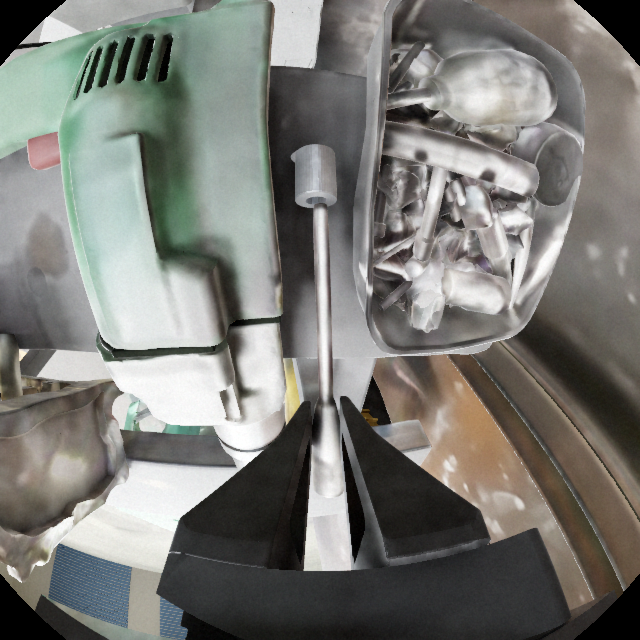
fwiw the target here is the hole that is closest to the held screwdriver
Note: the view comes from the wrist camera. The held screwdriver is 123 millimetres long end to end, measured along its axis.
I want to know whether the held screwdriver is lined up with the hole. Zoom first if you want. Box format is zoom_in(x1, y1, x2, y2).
zoom_in(260, 180, 360, 280)
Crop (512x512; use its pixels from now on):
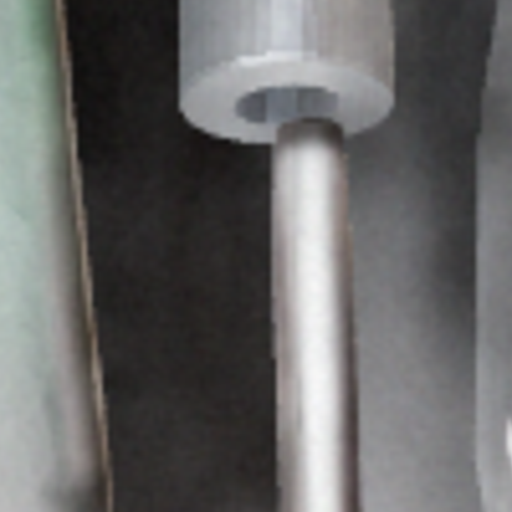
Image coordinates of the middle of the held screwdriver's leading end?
(308, 122)
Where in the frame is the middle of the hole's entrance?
(286, 105)
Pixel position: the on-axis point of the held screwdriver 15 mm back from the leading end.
(314, 324)
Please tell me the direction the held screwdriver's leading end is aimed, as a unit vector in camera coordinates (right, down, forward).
[-0.03, -0.99, -0.15]
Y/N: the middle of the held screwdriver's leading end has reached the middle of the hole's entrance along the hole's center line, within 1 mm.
Yes
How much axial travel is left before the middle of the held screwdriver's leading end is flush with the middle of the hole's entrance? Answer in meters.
0.0006 m
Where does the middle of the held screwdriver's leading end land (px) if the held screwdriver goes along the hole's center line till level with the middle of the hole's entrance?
(308, 114)
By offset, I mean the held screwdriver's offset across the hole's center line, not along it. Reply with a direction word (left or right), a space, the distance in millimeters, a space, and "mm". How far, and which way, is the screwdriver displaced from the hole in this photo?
right 1.5 mm
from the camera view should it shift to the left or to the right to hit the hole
to the left
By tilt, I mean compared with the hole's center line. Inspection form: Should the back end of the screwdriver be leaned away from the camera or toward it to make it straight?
The back end should be leaned 8° toward the camera.
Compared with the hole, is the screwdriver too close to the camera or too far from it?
Too far
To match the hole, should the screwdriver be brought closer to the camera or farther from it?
Closer
